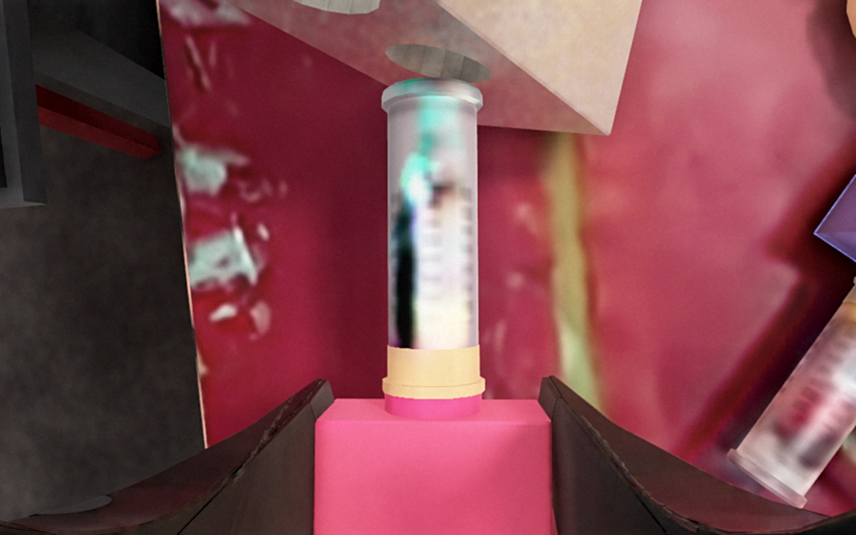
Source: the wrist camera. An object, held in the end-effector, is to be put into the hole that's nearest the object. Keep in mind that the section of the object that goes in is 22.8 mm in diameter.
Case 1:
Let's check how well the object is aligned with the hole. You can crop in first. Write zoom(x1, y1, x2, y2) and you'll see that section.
zoom(160, 5, 690, 535)
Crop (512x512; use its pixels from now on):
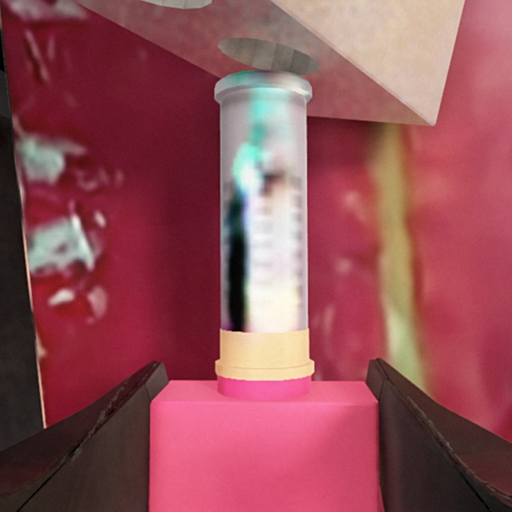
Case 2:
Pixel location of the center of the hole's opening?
(268, 57)
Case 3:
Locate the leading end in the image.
(262, 84)
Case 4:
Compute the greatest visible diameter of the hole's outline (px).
105 px
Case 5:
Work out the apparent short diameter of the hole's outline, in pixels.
29 px
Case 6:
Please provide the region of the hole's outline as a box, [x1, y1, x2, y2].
[217, 37, 320, 75]
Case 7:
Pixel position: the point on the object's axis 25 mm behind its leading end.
(263, 188)
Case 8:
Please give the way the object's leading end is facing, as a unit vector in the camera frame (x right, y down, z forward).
[-0.01, -1.00, 0.03]
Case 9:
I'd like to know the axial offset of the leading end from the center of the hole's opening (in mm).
5.0 mm
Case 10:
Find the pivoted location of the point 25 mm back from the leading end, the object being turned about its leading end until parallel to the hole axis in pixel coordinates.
(240, 186)
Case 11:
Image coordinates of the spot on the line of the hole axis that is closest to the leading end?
(264, 78)
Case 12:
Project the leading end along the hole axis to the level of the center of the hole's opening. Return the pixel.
(267, 64)
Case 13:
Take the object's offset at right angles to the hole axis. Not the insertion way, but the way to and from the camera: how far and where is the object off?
5.7 mm too far from the camera
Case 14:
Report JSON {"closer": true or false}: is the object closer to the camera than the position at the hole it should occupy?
{"closer": false}
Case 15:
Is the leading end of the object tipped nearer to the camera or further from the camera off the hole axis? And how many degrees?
further, 4.9°
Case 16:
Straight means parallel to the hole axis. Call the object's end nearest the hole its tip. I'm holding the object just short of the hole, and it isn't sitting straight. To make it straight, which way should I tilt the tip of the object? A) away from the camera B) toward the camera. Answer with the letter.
B
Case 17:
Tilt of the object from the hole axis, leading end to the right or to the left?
left
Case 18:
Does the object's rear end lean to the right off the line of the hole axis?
yes
